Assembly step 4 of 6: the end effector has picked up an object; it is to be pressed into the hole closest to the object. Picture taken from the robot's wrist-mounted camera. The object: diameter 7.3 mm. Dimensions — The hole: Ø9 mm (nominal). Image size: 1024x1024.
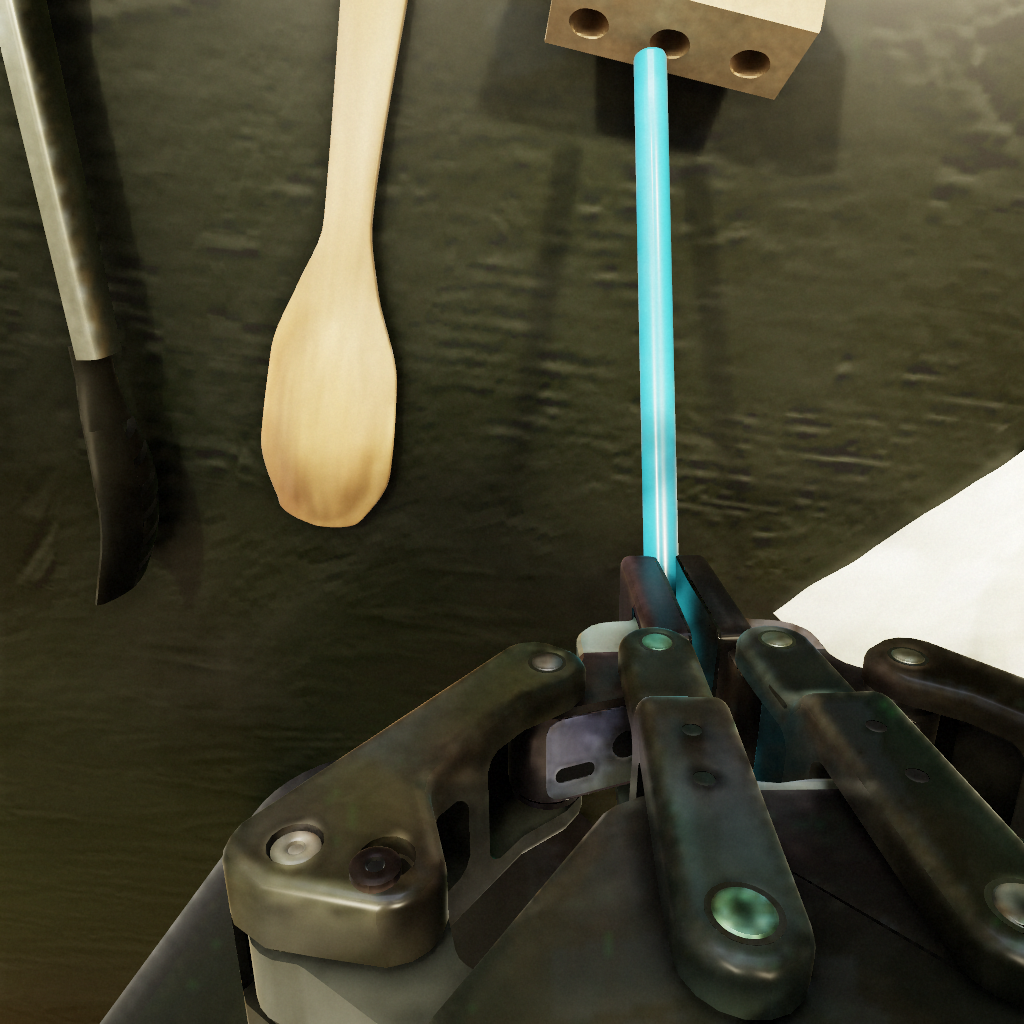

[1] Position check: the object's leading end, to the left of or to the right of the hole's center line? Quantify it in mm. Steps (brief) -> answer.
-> Leading end at x=650, y=55, hole at x=669, y=44
Gap along the axis ≈ 2.9 mm
Pushed straight in, it lands at x=652, y=43
Its miss has a component of 17.3 px left
Scale that way ≈ 4.51 px/mm
Offset = 17.3 / 4.51 = 3.8 mm
=> 3.8 mm left
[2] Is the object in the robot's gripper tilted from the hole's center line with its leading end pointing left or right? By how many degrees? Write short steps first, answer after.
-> Leading end at x=650, y=55
50 mm back along its center line: x=654, y=274
If it were straight, that would be at x=607, y=266
The difference has a component of 48.3 px right
At about 4.63 px/mm, that's 48.3 / 4.63 = 10.4 mm
Its tail end leans asin(10.4 / 50) = 12° that way, so its leading end points left
=> 12° left
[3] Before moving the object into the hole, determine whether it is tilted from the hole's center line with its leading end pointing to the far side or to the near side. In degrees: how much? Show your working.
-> If it were straight, the object would be seen about 53° from end-on
It's seen about 57° from end-on
Its tail end leans 57 - 53 = 4° to the far side, so its leading end points to the near side
=> 4° to the near side
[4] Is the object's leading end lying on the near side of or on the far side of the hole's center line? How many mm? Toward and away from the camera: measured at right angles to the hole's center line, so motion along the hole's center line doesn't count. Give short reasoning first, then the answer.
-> Leading end at x=650, y=55, hole at x=669, y=44
Gap along the axis ≈ 2.9 mm
Pushed straight in, it lands at x=652, y=43
Its miss has a component of 1.5 px to the far side
Scale that way ≈ 3.25 px/mm
Offset = 1.5 / 3.25 = 0.5 mm
=> 0.5 mm to the far side
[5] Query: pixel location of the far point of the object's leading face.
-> x=647, y=65
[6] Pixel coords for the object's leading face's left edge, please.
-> x=633, y=55
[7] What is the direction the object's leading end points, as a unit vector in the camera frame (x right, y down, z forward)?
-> [-0.01, -1.00, 0.07]
